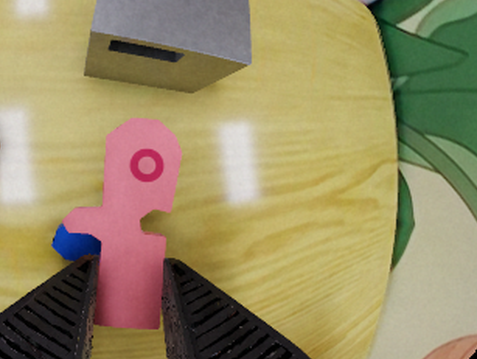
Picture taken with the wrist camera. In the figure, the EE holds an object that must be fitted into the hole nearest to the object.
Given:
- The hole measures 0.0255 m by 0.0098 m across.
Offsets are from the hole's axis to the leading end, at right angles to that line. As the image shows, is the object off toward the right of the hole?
Yes
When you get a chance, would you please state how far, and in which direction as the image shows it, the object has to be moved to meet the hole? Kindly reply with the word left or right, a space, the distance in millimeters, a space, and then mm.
left 2.2 mm
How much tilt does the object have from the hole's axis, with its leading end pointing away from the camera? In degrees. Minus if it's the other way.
8
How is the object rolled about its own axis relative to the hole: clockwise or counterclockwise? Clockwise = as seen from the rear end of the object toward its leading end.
Counterclockwise
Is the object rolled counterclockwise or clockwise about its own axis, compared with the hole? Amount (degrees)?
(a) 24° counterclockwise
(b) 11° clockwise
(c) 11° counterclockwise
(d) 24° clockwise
c
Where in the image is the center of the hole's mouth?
(146, 51)
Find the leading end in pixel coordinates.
(145, 121)
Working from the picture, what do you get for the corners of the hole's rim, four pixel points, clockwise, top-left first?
(111, 39), (186, 54), (175, 62), (107, 50)
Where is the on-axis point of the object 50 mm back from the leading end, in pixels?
(129, 279)
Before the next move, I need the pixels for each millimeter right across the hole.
2.9
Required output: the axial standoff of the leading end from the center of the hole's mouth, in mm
24.0 mm
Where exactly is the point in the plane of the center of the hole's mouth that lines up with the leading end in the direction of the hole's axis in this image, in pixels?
(152, 51)
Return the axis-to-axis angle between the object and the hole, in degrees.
8°
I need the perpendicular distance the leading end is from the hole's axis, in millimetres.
2.5 mm
